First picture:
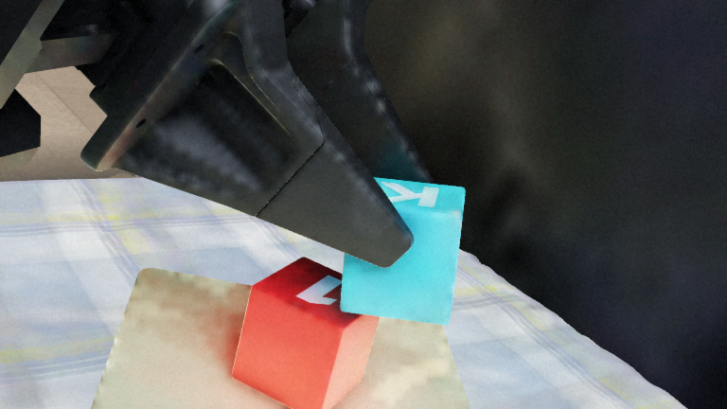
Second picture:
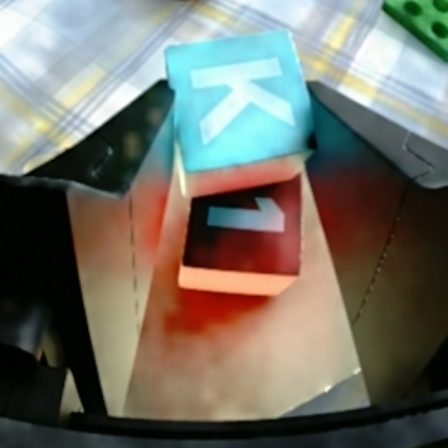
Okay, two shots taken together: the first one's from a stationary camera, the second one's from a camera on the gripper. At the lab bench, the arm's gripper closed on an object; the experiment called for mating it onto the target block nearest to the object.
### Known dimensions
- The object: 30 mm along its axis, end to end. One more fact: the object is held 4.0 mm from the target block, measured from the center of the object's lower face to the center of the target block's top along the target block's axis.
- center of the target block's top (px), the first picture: [321, 289]
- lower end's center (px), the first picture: [399, 298]
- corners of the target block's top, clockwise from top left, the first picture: [249, 284], [302, 254], [388, 292], [343, 329]
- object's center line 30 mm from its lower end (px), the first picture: [409, 195]
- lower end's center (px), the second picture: [228, 137]
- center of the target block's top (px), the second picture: [246, 218]
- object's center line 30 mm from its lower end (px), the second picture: [241, 96]
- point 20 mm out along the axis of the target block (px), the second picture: [258, 189]
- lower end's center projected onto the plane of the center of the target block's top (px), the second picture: [227, 144]
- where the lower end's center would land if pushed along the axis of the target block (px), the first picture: [396, 311]
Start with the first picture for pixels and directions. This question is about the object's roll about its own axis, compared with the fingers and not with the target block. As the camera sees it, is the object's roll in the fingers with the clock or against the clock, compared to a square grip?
against the clock
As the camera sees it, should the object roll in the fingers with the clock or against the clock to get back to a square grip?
with the clock
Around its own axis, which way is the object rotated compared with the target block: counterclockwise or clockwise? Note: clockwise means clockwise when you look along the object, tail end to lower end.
counterclockwise
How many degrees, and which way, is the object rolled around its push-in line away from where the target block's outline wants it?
16.0° counterclockwise.
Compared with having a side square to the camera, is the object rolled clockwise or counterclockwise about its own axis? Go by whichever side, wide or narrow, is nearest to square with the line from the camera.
clockwise
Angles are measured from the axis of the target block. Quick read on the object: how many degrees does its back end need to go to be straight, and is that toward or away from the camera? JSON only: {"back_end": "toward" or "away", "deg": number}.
{"back_end": "toward", "deg": 3.2}
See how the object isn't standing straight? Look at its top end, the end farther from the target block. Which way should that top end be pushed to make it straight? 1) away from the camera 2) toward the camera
2
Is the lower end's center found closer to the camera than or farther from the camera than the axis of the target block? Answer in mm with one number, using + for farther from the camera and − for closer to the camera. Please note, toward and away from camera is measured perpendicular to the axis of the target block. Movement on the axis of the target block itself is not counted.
-0.7
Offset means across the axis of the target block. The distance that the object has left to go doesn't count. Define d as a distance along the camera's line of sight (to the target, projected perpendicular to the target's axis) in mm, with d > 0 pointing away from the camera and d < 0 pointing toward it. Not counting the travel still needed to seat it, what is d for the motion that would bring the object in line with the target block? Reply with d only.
0.7
